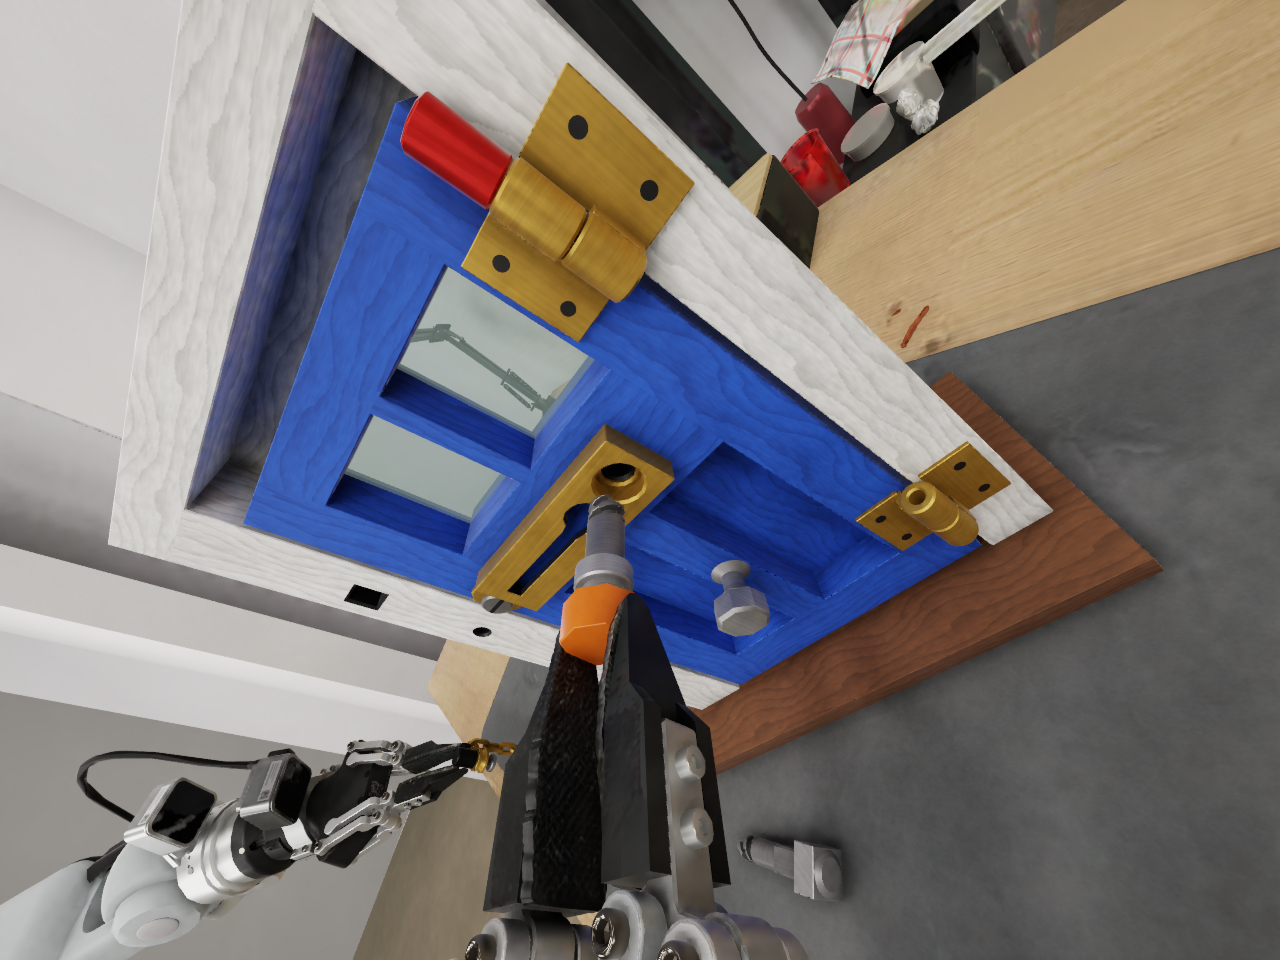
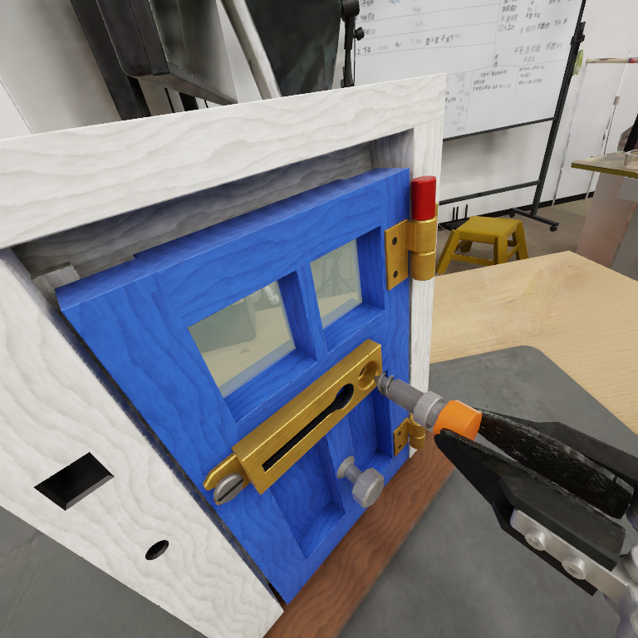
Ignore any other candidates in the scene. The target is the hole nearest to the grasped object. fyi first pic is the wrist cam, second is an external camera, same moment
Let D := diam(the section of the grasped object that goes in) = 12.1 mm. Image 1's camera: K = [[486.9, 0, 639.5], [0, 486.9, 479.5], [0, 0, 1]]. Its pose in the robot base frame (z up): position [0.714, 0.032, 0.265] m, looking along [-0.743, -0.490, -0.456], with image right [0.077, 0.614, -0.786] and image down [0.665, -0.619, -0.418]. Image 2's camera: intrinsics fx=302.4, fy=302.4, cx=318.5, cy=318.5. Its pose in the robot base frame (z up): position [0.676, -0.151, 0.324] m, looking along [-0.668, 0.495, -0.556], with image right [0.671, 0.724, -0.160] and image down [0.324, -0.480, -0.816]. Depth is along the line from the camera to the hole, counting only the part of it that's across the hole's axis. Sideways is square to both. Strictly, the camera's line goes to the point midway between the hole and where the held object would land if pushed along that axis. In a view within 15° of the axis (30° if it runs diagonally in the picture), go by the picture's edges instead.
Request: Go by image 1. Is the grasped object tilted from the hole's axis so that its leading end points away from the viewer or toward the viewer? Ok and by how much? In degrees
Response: 1 degree toward
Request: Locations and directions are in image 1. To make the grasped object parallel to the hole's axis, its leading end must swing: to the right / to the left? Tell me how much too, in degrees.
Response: 3 degrees left
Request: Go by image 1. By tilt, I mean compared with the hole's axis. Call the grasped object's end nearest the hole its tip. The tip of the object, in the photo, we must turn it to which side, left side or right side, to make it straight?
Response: left
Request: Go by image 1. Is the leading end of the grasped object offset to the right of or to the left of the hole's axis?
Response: left
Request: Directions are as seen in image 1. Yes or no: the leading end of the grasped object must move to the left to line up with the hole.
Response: no
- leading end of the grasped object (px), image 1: [607, 495]
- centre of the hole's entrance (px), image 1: [619, 483]
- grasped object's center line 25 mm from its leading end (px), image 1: [605, 553]
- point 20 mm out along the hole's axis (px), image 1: [622, 525]
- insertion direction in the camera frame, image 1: [-0.08, -0.67, 0.74]
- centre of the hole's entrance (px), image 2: [368, 375]
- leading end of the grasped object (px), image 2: [374, 377]
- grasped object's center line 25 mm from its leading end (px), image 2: [411, 399]
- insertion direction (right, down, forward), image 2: [-0.67, -0.32, 0.67]
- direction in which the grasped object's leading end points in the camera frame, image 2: [-0.63, -0.31, 0.71]
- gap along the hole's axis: 6.5 mm
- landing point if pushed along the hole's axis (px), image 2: [365, 372]
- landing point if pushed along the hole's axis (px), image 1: [606, 482]
